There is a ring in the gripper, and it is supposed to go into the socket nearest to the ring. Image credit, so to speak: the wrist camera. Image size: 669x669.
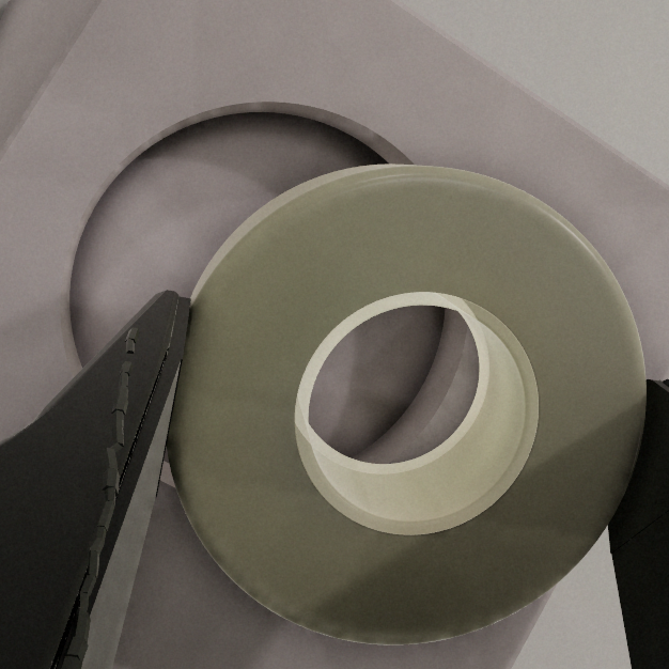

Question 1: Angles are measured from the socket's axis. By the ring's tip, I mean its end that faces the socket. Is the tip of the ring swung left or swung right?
It's swung right.
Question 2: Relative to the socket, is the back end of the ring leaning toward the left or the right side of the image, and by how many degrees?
Toward the left side, 3 degrees
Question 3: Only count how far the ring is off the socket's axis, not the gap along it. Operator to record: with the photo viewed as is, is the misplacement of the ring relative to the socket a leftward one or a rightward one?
Rightward
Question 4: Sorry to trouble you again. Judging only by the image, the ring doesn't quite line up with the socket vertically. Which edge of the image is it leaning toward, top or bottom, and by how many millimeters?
Bottom, 6.7 mm
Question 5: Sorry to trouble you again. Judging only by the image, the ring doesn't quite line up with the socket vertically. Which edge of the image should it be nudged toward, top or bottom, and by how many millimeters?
Top, 6.7 mm
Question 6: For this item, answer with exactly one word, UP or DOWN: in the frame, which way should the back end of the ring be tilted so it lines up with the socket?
UP
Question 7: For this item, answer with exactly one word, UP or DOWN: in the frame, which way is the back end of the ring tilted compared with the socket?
DOWN
